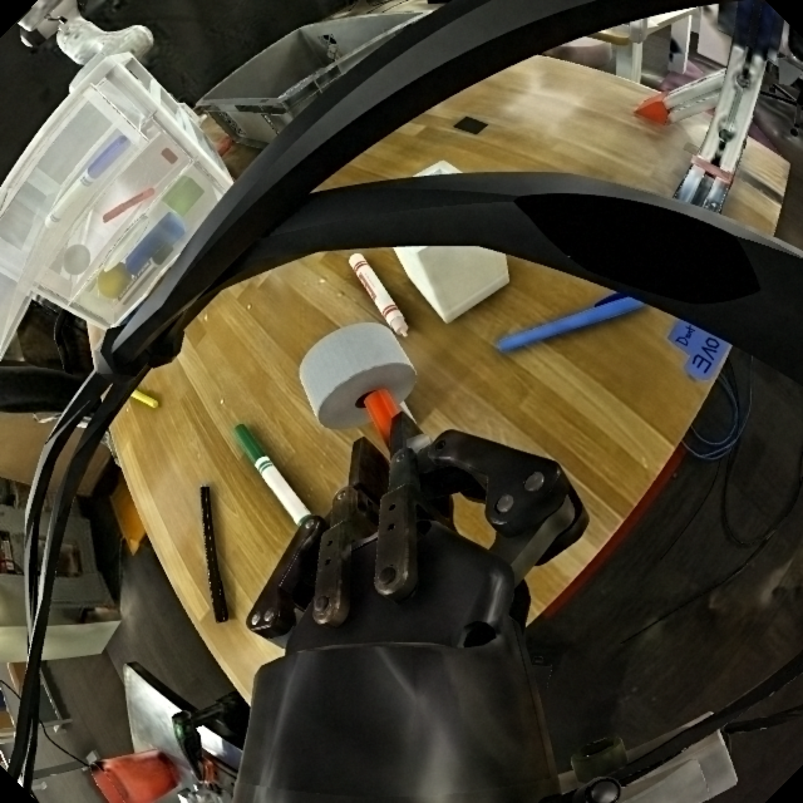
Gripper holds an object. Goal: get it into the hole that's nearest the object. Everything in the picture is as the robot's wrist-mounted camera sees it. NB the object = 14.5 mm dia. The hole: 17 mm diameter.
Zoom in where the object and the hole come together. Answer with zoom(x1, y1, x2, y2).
zoom(310, 340, 440, 470)
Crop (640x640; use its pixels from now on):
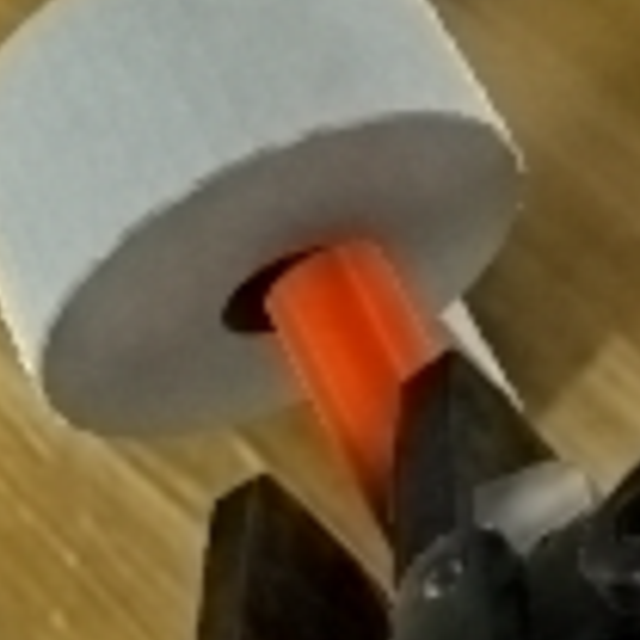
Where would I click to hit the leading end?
(322, 277)
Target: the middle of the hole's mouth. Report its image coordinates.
(288, 292)
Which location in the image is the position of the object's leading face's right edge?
(378, 248)
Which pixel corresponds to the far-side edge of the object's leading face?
(332, 298)
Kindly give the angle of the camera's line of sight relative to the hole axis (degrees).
64 deg
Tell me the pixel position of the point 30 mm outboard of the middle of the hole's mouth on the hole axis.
(399, 507)
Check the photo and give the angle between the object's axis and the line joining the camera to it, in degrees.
68 deg
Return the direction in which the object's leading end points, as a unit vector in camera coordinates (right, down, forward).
[-0.45, -0.83, 0.34]
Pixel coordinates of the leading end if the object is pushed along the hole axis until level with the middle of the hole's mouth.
(308, 252)
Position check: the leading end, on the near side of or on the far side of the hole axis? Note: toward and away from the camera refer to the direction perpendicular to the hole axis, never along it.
near side
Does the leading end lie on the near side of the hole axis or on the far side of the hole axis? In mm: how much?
near side, 7 mm
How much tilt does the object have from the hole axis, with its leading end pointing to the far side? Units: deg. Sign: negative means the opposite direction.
-4
